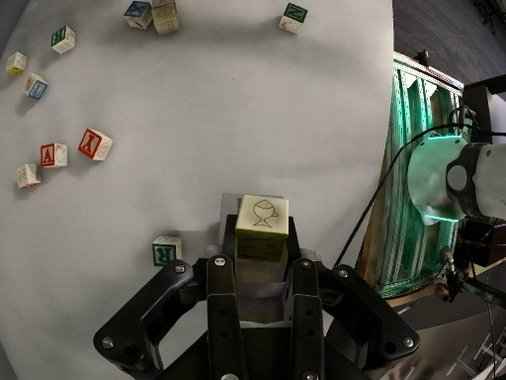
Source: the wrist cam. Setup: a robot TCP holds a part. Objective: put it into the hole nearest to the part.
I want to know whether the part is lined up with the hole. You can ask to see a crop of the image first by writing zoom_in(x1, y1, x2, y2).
zoom_in(180, 190, 310, 320)
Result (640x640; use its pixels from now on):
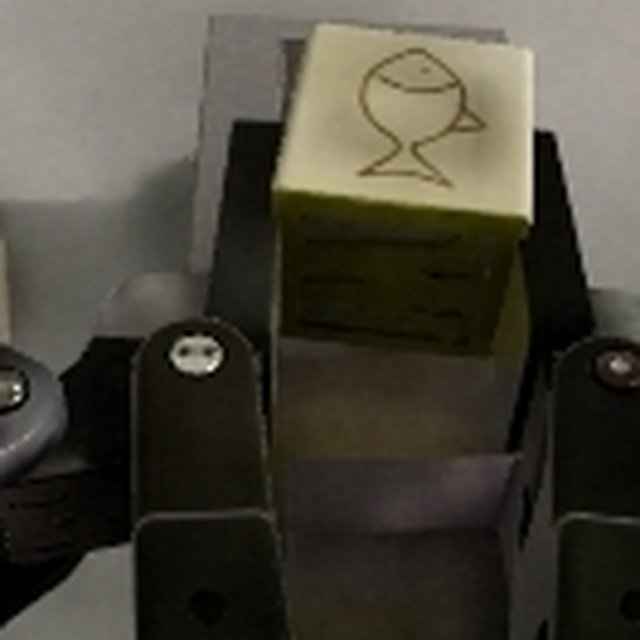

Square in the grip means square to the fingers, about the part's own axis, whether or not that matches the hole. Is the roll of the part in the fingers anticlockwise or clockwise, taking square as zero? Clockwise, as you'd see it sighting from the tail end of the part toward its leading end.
clockwise

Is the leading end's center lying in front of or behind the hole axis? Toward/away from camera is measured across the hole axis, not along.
in front

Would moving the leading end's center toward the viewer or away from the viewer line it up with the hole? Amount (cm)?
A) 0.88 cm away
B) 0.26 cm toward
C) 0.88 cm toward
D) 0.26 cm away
A

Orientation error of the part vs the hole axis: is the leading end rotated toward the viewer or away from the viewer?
away

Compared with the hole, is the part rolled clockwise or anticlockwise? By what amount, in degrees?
clockwise, 9.3°

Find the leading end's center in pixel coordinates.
(391, 263)

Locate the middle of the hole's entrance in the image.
(385, 278)

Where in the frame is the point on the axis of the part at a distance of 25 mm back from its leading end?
(411, 138)

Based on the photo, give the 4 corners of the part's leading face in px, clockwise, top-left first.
(302, 169), (500, 195), (493, 367), (268, 337)

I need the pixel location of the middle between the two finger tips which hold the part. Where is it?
(389, 182)

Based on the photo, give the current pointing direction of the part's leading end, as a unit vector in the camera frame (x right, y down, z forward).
[-0.08, 0.78, 0.62]

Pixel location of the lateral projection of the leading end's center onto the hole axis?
(394, 221)

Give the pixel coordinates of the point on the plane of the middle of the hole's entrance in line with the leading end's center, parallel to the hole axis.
(382, 320)

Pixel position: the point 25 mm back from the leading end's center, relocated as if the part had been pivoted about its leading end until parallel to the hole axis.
(414, 120)
